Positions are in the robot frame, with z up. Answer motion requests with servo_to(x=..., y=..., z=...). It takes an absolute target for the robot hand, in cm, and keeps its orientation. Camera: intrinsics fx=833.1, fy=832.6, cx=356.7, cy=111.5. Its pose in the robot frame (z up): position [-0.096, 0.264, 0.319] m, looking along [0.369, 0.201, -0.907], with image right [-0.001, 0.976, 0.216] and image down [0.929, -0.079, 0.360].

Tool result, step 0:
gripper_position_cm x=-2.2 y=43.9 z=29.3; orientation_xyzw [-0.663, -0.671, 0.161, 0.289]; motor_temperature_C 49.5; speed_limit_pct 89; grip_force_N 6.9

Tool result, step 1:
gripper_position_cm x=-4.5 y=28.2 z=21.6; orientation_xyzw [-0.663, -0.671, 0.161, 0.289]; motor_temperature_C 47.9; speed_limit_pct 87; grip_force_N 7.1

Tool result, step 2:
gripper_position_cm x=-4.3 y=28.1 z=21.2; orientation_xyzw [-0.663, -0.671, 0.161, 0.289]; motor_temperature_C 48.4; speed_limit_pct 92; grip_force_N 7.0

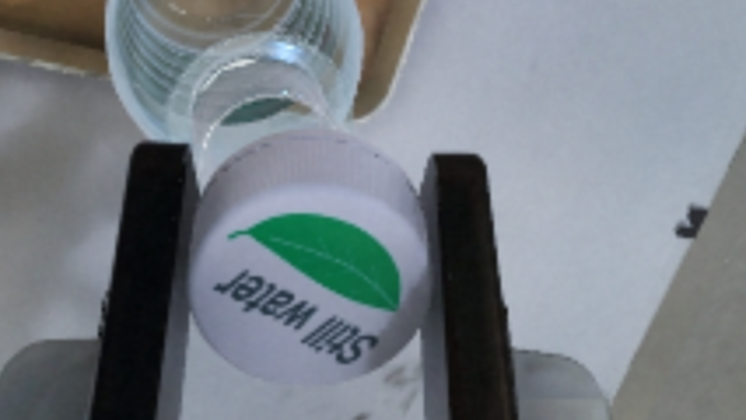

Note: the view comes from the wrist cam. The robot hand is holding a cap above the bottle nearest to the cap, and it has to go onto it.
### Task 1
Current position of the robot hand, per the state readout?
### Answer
x=-4.3 y=28.1 z=21.2

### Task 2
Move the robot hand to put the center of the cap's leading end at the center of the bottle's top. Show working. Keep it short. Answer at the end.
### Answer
Now at x=-4.3 y=28.1 z=21.2
Move by x=-0.1 y=-0.3 z=-2.3
x: -4.3 - 0.1 = -4.4
y: 28.1 - 0.3 = 27.8
z: 21.2 - 2.3 = 18.9
=> servo_to(x=-4.4, y=27.8, z=18.9)
